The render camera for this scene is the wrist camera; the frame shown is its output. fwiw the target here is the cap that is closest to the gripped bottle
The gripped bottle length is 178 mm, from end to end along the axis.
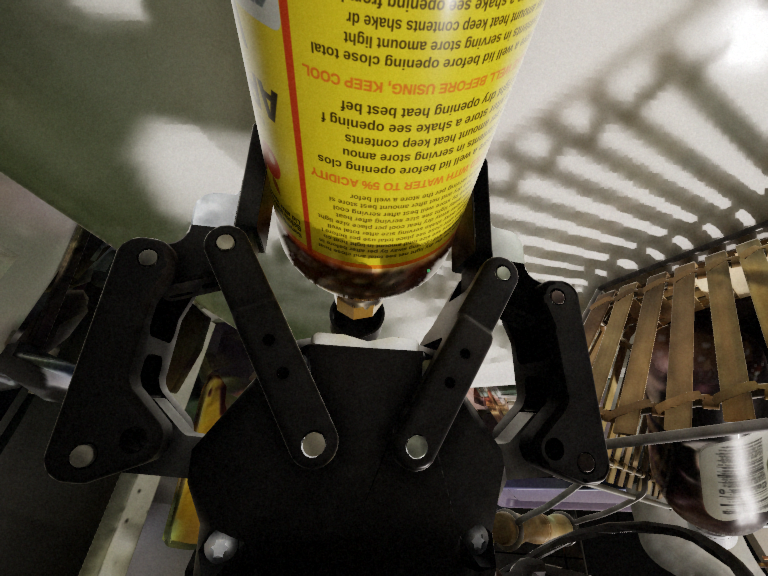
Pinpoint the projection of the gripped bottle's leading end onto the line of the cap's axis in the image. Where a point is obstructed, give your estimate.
[358, 301]

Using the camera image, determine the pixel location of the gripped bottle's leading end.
[358, 298]

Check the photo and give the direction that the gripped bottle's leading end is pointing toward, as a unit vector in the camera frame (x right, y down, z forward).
[-0.10, 0.54, 0.84]

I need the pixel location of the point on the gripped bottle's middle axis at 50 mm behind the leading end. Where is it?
[362, 237]

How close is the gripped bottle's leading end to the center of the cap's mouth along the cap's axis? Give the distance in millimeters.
12 mm

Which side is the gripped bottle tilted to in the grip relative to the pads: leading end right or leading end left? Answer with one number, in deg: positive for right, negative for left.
6

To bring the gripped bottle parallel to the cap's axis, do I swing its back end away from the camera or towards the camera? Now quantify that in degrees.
0°

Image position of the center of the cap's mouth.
[357, 312]

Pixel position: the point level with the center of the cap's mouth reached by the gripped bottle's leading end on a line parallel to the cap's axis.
[357, 309]

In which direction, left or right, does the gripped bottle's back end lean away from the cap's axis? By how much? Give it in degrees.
left, 1°

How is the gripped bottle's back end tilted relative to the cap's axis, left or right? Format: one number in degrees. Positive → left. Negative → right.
1

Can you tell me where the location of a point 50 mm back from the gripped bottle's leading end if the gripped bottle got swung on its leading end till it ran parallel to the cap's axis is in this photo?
[364, 236]

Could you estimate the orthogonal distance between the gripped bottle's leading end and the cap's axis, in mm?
2 mm
